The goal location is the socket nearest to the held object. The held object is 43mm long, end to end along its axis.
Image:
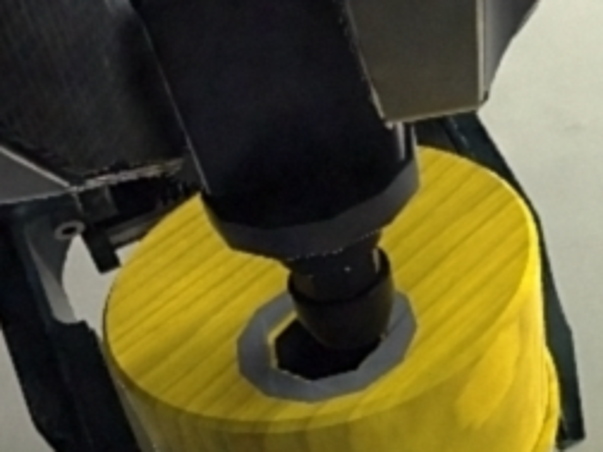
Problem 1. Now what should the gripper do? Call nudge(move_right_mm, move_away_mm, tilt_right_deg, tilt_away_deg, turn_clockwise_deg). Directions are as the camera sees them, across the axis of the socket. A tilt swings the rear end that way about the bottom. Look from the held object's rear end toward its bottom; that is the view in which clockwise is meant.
nudge(-3.5, 0.8, 1, 1, 0)
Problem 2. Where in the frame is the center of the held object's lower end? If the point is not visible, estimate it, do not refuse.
(352, 322)
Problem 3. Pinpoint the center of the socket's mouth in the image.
(324, 334)
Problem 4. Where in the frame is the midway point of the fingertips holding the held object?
(304, 124)
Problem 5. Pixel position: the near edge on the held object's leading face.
(361, 350)
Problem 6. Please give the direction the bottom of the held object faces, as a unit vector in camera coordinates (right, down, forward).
[0.24, 0.70, 0.67]
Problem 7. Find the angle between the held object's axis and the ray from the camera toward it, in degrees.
48 degrees
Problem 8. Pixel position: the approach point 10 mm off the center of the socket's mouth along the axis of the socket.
(305, 270)
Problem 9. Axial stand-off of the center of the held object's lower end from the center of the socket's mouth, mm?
1 mm
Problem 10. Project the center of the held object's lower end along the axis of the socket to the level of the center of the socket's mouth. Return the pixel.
(354, 330)
